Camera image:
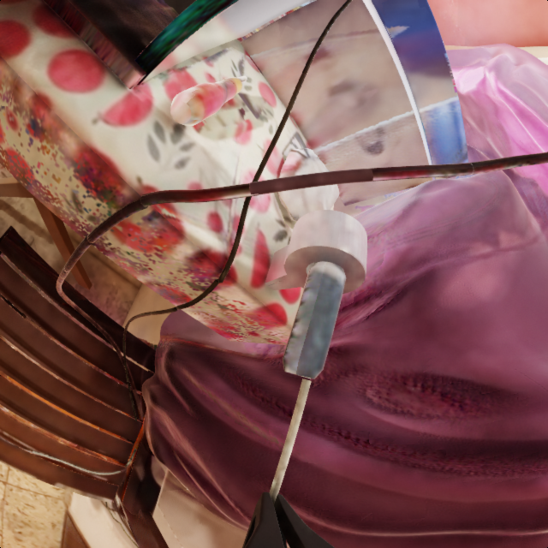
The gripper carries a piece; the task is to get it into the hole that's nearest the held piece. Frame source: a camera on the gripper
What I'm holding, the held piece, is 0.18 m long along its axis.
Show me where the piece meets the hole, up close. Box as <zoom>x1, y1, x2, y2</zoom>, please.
<zoom>230, 190, 450, 410</zoom>
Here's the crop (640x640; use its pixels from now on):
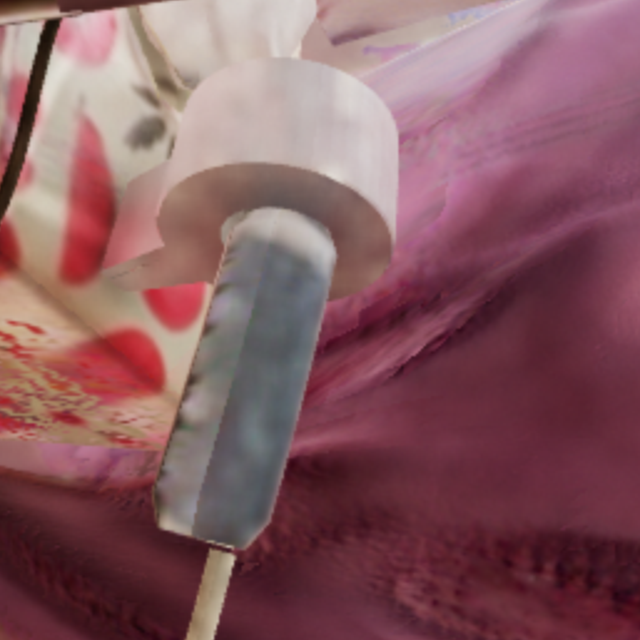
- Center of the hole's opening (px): (273, 241)
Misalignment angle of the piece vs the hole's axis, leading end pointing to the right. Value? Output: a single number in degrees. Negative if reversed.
+4
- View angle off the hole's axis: 55°
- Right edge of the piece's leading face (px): (333, 235)
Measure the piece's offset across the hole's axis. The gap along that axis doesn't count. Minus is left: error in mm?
2.5 mm
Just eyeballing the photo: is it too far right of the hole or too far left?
It's too far right.
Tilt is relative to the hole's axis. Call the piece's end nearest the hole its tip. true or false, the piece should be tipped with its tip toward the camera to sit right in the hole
false
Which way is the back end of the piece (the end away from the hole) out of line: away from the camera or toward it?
Away from the camera
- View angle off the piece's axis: 65°
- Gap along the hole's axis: 2.9 mm
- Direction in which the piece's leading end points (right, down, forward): [0.28, -0.89, 0.36]
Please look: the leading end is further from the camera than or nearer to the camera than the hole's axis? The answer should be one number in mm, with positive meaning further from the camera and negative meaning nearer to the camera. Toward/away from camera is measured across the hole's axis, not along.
-10.5
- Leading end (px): (288, 225)
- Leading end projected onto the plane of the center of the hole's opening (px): (289, 214)
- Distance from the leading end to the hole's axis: 10.8 mm
